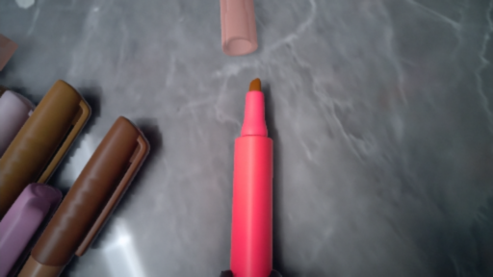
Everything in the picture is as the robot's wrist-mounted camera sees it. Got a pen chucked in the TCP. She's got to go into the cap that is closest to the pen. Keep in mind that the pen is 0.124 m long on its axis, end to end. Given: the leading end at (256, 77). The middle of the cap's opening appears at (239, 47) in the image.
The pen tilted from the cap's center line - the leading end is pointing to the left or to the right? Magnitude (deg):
right, 6°
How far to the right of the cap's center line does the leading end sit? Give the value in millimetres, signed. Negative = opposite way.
6.4
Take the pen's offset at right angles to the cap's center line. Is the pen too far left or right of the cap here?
right
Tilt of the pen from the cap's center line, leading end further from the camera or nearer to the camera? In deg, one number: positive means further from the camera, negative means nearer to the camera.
-1
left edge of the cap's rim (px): (226, 48)
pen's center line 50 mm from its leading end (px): (253, 199)
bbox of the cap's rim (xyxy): [226, 39, 251, 53]
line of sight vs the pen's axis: 65°
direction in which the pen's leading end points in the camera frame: [0.03, -0.98, 0.19]
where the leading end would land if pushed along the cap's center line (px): (253, 46)
